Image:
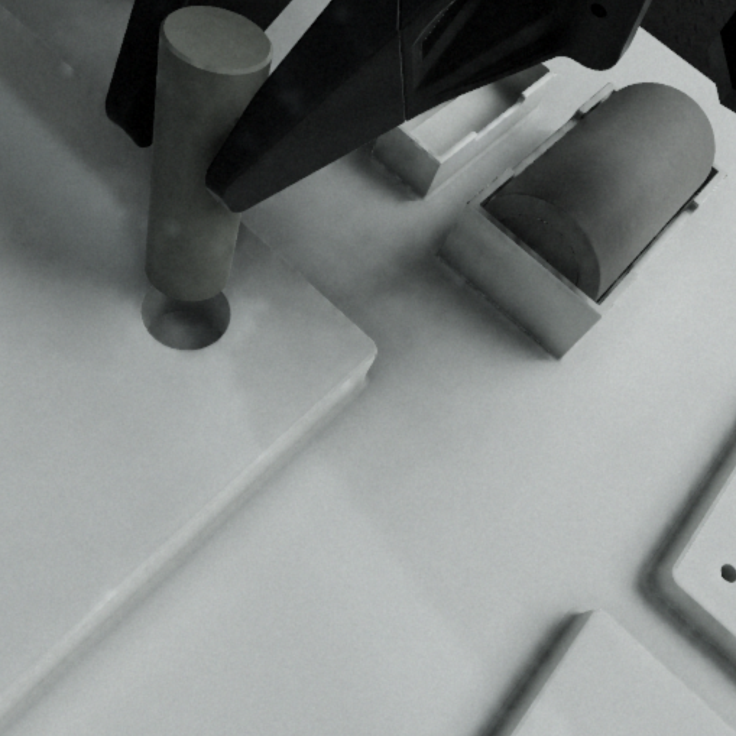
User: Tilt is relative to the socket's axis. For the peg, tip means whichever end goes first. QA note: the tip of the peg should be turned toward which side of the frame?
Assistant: Right
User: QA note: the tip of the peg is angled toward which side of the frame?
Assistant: Left
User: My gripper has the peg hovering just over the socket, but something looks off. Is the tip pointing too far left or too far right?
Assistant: Too far left.
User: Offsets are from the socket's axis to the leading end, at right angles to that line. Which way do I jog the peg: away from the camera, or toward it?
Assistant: toward
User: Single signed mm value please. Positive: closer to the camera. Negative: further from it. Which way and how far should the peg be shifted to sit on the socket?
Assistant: 7.5
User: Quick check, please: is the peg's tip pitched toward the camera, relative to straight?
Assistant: Yes
